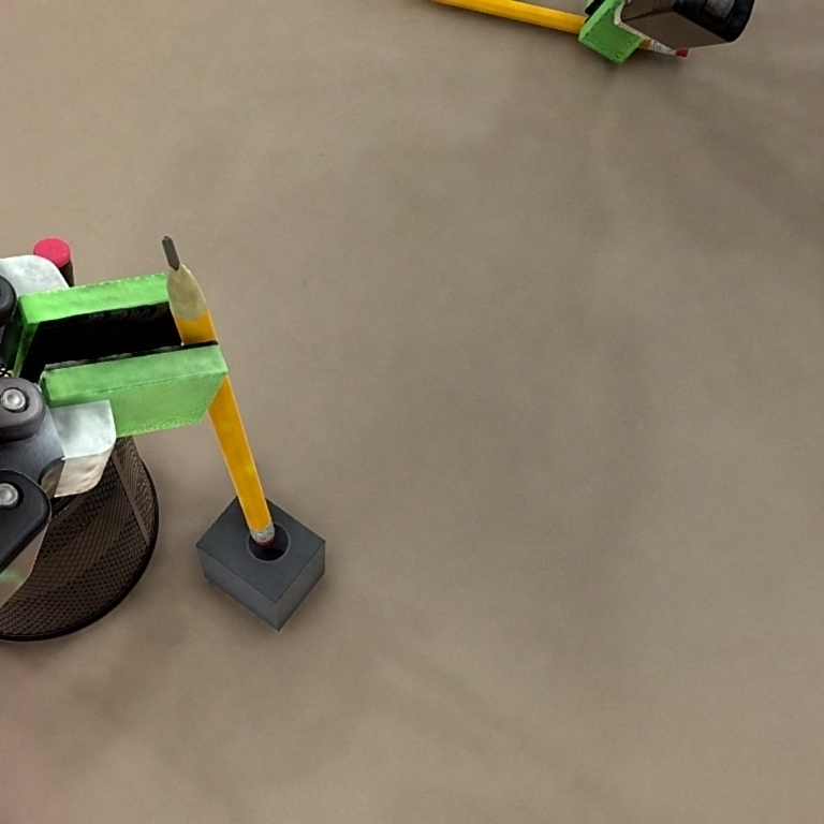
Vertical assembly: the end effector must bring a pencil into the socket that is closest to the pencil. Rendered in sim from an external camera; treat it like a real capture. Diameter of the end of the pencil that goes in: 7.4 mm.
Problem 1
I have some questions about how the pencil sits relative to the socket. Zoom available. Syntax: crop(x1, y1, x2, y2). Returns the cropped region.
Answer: crop(210, 480, 320, 590)
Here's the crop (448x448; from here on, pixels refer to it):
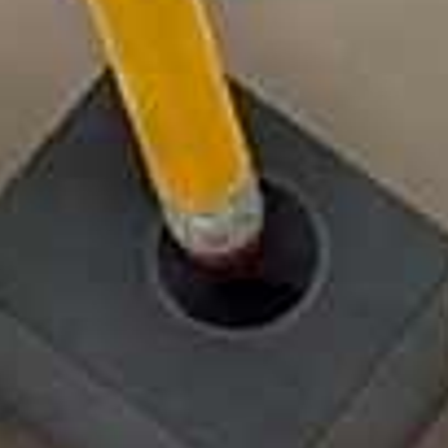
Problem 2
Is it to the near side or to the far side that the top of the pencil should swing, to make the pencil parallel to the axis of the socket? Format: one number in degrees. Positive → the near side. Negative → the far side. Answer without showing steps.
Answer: -1.3
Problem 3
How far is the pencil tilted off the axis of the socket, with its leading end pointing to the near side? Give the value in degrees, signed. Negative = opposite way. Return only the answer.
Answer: -1.3
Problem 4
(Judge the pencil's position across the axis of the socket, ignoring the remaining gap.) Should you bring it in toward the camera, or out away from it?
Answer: In toward the camera
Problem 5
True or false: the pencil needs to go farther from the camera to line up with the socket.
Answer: False
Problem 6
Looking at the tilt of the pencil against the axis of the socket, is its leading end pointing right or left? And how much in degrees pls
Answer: 3.4 deg right
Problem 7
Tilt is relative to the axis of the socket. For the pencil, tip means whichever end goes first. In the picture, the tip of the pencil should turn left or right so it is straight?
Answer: left
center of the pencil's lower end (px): (220, 226)
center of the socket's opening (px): (237, 252)
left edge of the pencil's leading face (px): (177, 232)
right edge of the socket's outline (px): (320, 242)
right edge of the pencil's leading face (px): (262, 220)
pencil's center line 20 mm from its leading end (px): (194, 148)
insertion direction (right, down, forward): [-0.07, 0.41, 0.91]
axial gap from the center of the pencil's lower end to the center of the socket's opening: 1.5 mm
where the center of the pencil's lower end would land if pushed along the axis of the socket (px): (220, 232)
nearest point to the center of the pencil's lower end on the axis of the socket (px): (237, 246)
